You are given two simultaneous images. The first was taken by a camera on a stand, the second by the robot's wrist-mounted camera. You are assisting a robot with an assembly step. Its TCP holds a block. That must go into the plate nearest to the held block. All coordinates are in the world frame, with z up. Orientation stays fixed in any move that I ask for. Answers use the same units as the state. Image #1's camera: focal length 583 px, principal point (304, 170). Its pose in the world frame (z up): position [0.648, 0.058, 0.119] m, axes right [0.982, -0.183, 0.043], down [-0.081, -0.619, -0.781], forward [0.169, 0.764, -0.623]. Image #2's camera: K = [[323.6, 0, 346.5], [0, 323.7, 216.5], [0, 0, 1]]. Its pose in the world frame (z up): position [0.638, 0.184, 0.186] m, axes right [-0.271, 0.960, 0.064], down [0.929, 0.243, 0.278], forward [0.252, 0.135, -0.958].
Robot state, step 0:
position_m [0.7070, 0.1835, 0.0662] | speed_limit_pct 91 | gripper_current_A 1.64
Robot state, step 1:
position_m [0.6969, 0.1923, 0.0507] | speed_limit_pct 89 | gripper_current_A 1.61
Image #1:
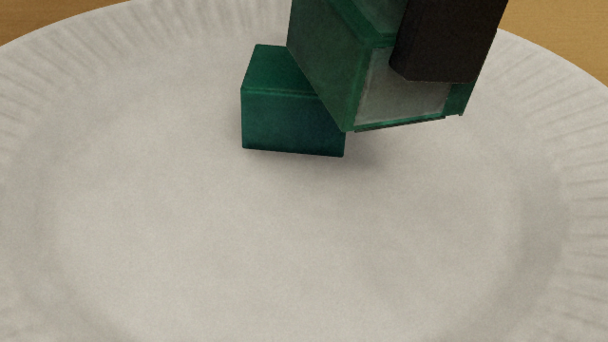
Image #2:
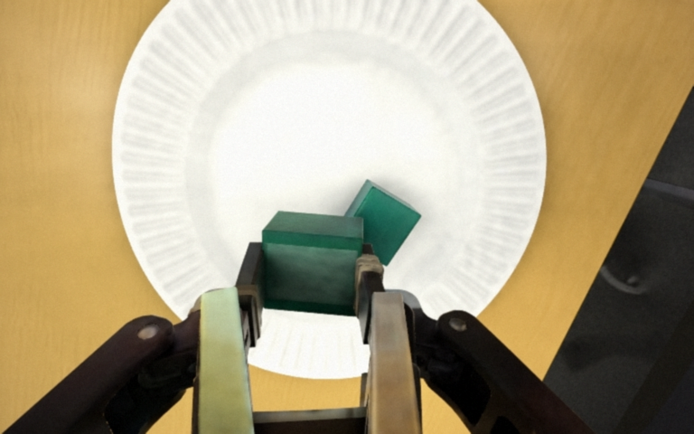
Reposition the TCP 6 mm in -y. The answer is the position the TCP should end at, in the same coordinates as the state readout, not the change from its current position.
[0.6969, 0.1863, 0.0507]
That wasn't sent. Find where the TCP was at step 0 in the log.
[0.7070, 0.1835, 0.0662]
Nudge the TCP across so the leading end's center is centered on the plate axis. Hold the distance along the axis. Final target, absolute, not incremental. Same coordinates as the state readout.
[0.6738, 0.1919, 0.0507]
